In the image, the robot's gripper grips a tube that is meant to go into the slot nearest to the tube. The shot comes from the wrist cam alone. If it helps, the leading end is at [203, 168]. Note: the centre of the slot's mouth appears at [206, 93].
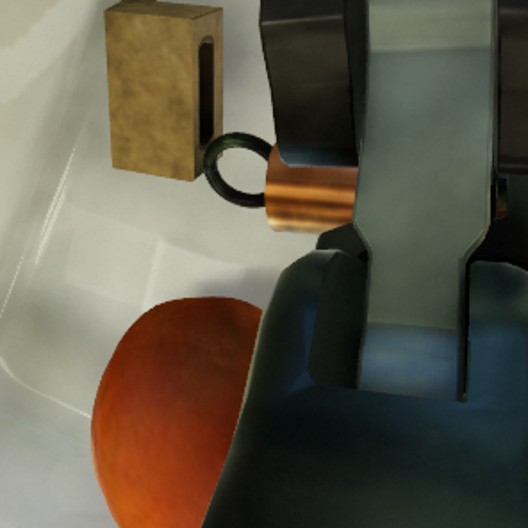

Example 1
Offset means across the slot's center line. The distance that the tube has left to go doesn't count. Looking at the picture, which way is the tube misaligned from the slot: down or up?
Down
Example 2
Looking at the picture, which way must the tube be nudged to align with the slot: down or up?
Up
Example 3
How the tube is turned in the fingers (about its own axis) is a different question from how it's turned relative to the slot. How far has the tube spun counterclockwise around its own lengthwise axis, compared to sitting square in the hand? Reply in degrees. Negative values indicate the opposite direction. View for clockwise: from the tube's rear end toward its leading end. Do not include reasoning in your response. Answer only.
12
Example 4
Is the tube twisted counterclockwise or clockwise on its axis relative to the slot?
Counterclockwise
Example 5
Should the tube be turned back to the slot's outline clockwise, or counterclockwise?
clockwise
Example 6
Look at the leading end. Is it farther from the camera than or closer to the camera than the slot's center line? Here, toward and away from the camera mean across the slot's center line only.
Farther
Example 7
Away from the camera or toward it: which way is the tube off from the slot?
away
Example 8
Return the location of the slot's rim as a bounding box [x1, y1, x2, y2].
[198, 40, 213, 145]
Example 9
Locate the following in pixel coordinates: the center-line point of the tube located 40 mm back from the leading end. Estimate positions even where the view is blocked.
[348, 178]
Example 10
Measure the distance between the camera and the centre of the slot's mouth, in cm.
18.0 cm
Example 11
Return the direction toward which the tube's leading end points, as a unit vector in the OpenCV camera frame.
[-0.95, -0.03, 0.31]
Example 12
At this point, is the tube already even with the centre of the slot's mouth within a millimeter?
Yes
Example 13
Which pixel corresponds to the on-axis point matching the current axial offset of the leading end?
[209, 94]
